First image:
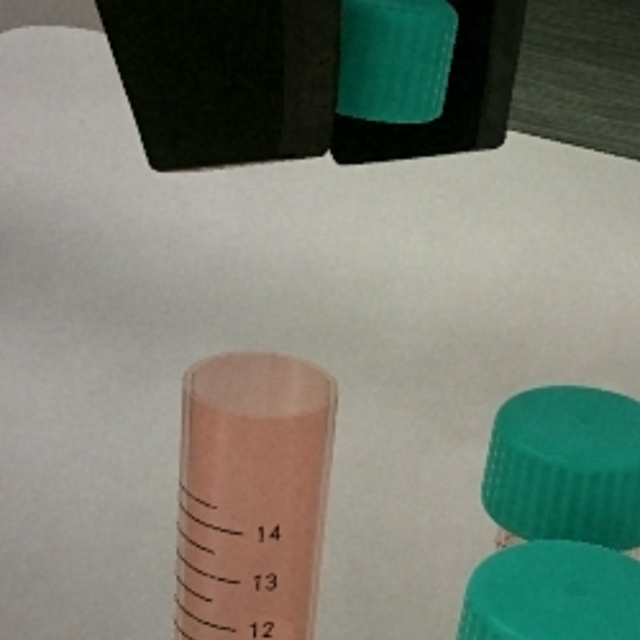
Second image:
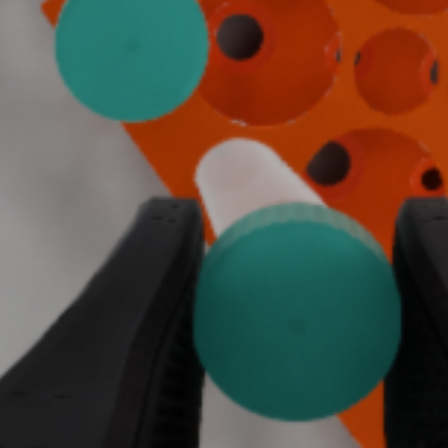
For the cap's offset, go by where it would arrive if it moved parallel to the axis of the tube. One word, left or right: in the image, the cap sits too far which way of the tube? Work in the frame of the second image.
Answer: left
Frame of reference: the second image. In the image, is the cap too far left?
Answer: Yes
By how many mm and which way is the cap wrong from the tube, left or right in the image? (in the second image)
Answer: 4.2 mm left
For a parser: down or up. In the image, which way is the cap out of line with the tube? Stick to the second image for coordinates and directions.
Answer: up
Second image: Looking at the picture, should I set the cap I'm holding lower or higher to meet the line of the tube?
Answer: lower
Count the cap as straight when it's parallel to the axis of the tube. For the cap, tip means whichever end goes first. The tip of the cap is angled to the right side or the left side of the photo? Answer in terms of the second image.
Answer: It is angled to the right side.
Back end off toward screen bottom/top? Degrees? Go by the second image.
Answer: Toward screen top, 3.4°
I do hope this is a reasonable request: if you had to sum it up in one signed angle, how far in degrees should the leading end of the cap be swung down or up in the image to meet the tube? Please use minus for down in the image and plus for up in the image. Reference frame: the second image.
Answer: +3.4°
